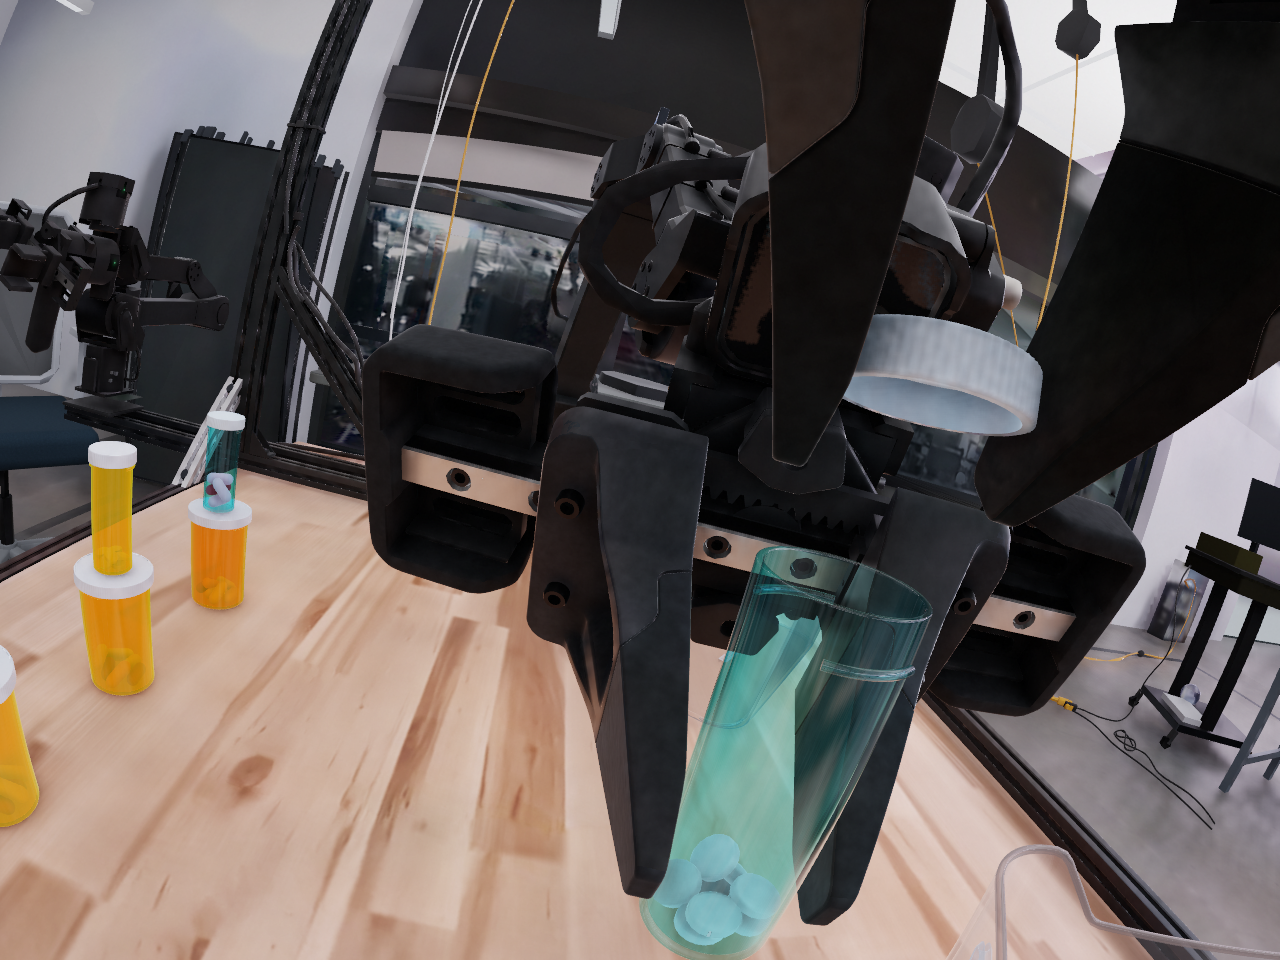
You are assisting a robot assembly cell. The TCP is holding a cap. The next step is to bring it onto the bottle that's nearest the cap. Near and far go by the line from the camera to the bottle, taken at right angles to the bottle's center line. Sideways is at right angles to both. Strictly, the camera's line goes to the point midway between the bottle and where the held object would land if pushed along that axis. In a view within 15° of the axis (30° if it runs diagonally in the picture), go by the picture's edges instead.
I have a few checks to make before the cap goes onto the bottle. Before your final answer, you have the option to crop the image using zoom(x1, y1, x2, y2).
zoom(660, 210, 1130, 680)
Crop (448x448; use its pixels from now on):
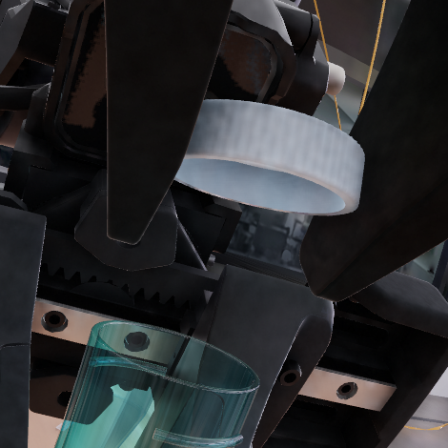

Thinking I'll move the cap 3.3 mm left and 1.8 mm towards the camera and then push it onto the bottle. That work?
No. Swing the cap's top 4° right and 9° towards the camera, pivoting on its leading end. Then make that move, and push it straight on.

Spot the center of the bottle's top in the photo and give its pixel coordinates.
(177, 351)

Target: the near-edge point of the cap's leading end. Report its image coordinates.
(263, 162)

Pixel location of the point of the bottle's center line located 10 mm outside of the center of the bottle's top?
(202, 276)

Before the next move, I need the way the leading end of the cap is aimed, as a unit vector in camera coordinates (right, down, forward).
[-0.24, 0.97, 0.01]

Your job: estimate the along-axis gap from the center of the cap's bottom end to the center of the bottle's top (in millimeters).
22.4 mm

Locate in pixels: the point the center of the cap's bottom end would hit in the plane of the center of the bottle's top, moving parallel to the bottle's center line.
(202, 356)
